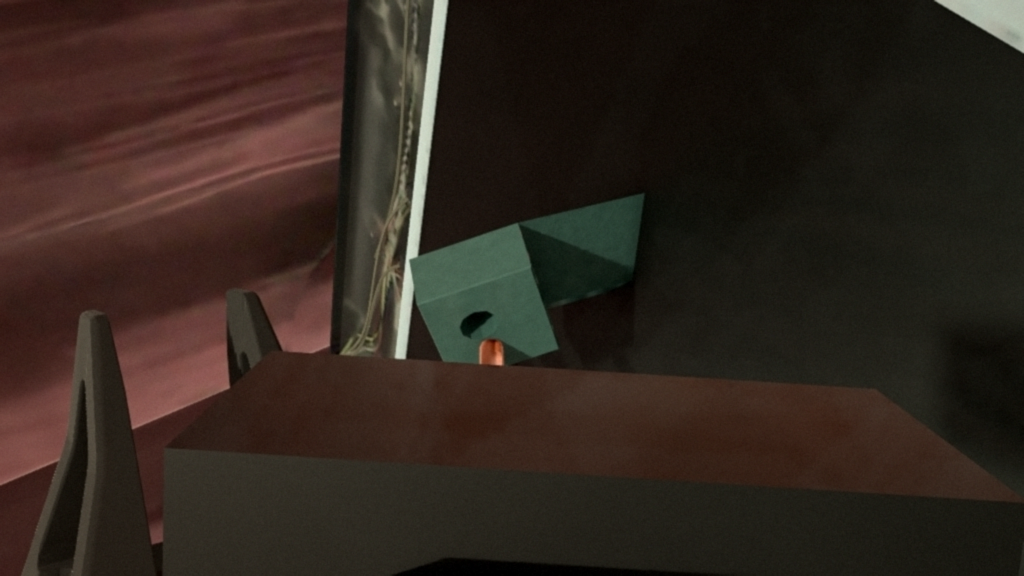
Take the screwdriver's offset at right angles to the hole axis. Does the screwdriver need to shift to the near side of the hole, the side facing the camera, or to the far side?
near
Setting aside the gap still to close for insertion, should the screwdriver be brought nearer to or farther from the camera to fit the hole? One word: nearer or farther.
nearer
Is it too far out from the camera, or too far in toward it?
Too far out from the camera, 8.1 mm.
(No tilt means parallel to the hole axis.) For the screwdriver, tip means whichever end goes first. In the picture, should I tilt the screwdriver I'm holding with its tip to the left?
Yes
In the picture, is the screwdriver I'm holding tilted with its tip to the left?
No
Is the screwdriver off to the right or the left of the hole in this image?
The right
